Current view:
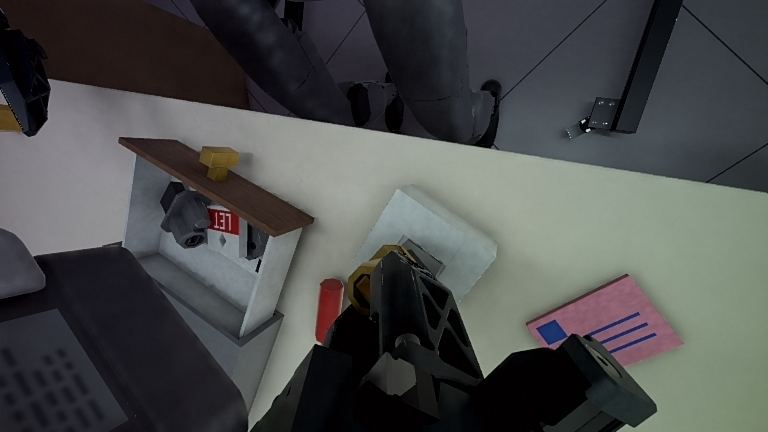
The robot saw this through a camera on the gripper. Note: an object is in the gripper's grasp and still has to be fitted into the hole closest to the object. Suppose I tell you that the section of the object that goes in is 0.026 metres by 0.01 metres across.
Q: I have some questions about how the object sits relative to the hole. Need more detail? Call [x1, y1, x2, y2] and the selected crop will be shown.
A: [330, 200, 500, 370]
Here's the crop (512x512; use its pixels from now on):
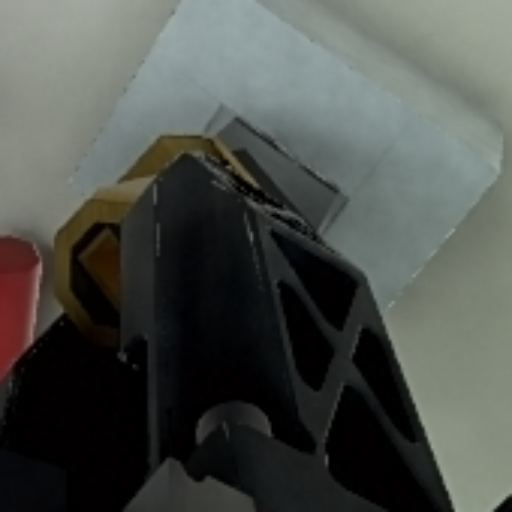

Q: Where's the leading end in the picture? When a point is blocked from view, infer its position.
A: [270, 213]

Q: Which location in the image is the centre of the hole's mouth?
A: [265, 178]

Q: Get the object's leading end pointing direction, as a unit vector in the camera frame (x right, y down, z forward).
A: [0.47, 0.01, 0.88]

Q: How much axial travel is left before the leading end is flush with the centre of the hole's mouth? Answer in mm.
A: 6 mm

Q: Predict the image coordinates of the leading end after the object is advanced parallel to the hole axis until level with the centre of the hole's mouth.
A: [278, 203]

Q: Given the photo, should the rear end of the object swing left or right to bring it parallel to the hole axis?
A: right

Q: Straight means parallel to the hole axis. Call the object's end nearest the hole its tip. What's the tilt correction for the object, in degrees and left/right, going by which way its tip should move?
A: 8° left

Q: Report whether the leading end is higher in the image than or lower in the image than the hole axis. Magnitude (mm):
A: lower, 5 mm

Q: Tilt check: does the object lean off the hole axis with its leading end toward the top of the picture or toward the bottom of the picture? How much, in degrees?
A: down, 10°

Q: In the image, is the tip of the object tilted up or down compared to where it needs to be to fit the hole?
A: down

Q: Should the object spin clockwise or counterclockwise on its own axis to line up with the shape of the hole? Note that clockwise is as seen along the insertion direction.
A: counterclockwise
